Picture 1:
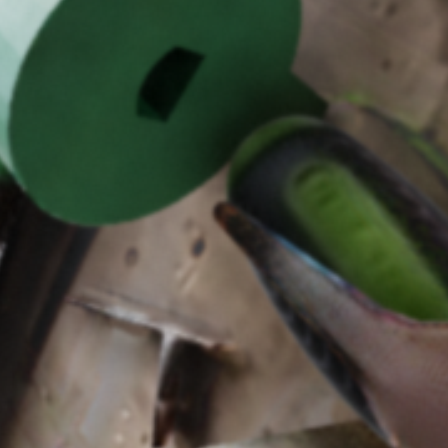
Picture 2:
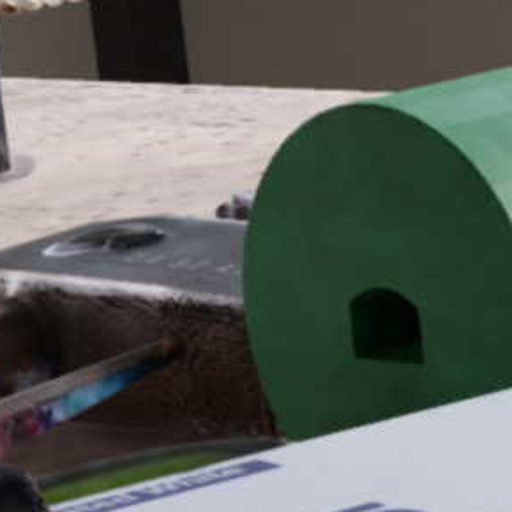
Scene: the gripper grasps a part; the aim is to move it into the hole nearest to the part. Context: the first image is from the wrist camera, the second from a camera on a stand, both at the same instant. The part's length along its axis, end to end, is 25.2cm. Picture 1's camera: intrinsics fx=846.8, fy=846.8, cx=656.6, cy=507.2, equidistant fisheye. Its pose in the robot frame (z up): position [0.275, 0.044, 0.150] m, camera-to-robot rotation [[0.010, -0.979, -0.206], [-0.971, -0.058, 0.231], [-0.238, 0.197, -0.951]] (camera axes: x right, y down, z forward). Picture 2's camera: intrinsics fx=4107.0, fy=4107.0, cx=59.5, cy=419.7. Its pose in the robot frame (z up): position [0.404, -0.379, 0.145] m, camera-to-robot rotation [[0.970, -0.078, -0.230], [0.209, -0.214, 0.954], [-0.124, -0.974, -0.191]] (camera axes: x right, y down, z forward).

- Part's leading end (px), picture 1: (218, 208)
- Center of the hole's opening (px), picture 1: (165, 83)
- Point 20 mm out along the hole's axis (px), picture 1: (224, 139)
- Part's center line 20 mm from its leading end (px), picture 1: (303, 282)
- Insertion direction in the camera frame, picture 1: [-0.74, -0.67, 0.04]
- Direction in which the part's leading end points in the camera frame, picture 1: [-0.76, -0.64, -0.08]
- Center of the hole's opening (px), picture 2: (385, 324)
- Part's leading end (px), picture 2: (179, 343)
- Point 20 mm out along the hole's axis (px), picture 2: (272, 355)
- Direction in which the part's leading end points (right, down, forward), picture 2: [0.76, -0.34, 0.55]
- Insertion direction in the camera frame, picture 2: [0.78, -0.21, 0.58]
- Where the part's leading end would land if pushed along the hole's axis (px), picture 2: (344, 300)
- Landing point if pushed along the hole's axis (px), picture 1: (132, 119)

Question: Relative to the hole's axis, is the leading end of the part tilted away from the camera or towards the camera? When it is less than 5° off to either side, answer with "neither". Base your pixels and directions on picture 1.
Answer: Towards

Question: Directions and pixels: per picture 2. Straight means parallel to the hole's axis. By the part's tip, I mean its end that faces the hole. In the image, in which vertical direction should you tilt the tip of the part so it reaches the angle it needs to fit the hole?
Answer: Down

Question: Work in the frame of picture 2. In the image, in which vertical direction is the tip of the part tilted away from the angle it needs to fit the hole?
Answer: Up
